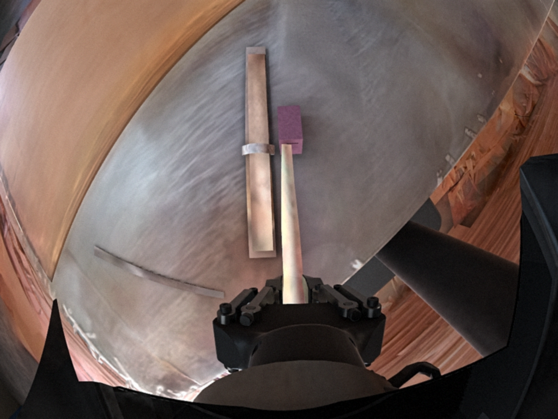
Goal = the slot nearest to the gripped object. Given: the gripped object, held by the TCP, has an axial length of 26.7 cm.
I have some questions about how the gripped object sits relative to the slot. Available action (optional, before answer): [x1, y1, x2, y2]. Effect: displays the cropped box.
[240, 110, 340, 210]
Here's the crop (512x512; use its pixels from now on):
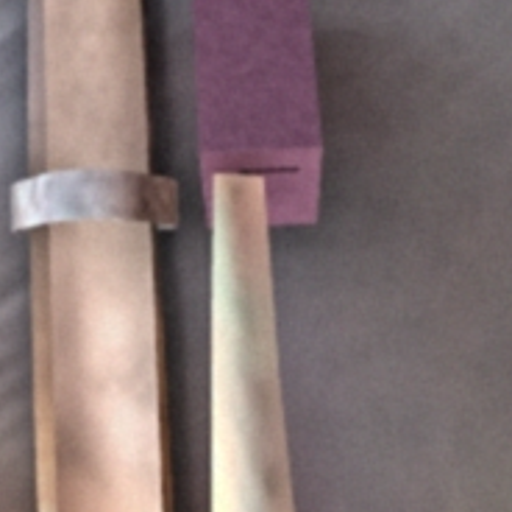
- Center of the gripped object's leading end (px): (238, 175)
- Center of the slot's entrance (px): (268, 170)
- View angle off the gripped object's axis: 52°
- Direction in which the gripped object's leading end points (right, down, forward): [-0.02, -0.92, 0.39]
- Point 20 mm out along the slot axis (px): (273, 245)
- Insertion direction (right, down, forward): [-0.04, -0.97, 0.23]
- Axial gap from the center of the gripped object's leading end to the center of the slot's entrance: 1.1 mm
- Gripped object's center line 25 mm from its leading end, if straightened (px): (243, 269)
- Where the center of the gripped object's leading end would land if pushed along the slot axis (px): (238, 171)
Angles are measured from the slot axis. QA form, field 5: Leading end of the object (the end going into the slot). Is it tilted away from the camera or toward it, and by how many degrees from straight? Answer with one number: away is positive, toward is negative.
9°
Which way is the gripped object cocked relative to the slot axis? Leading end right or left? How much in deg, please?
0°
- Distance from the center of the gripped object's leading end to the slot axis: 7.3 mm
